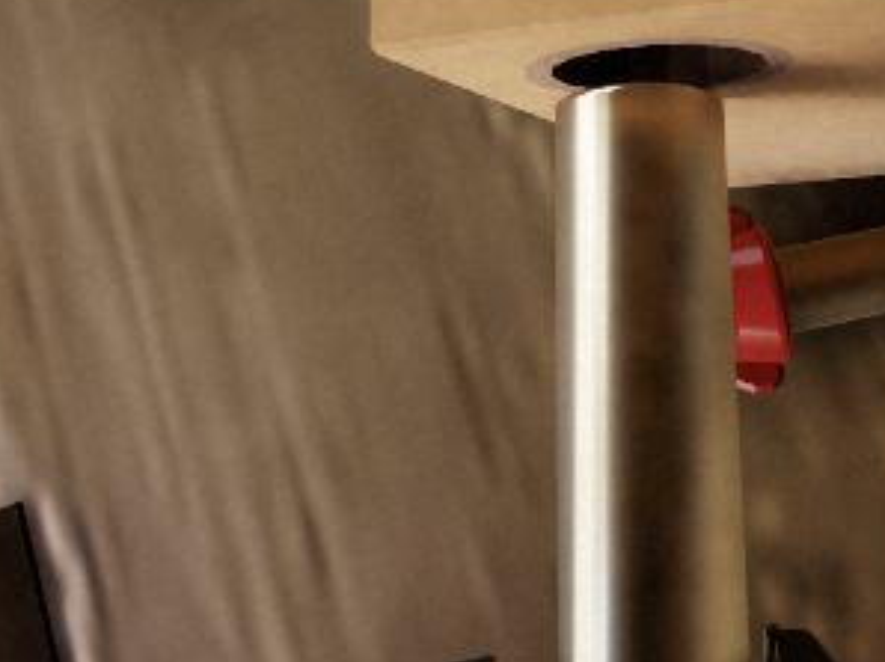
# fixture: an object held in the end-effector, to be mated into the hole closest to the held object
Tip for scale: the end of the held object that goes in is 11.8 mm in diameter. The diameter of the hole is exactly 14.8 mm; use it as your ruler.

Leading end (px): [639, 102]
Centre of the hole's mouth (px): [660, 70]
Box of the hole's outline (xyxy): [551, 43, 766, 91]
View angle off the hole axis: 78°
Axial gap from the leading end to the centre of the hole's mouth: 2 mm
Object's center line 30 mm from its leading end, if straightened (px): [658, 549]
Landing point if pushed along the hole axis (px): [638, 78]

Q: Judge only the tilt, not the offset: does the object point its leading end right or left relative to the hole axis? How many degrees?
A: Right, 1°

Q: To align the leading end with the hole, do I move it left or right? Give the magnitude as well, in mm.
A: Right, 2 mm

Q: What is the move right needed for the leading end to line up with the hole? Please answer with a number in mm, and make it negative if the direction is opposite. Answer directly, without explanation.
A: +2

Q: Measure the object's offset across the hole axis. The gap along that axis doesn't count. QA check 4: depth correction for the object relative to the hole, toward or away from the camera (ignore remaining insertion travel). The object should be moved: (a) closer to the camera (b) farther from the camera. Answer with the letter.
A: a

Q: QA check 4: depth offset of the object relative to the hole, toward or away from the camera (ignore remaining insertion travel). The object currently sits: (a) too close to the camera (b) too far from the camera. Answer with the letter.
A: b

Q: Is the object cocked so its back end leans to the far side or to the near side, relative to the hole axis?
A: Near side

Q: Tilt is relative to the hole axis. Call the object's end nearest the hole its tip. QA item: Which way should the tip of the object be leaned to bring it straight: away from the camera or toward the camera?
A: The tip should be leaned 4° toward the camera.
